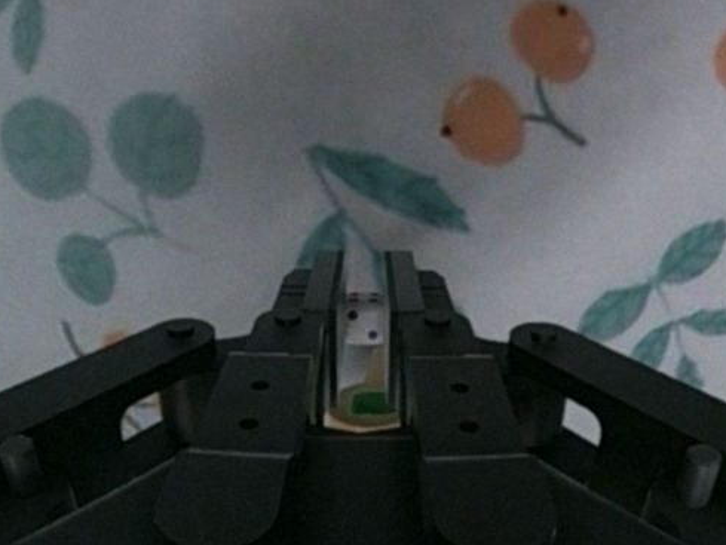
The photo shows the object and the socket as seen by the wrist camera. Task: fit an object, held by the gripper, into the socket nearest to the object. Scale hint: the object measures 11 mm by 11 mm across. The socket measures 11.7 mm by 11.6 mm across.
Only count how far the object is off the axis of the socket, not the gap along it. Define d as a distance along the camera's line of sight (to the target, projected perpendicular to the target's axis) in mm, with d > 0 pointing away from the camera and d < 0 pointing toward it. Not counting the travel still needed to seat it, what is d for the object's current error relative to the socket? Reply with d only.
4.8

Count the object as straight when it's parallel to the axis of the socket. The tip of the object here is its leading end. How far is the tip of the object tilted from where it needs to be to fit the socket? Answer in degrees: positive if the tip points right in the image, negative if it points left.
-5°

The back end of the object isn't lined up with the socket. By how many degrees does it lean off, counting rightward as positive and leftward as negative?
+5°

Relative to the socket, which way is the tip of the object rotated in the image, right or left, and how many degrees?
Left, 5 degrees

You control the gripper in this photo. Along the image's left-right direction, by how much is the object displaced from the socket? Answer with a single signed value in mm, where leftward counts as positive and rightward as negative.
+1.5 mm
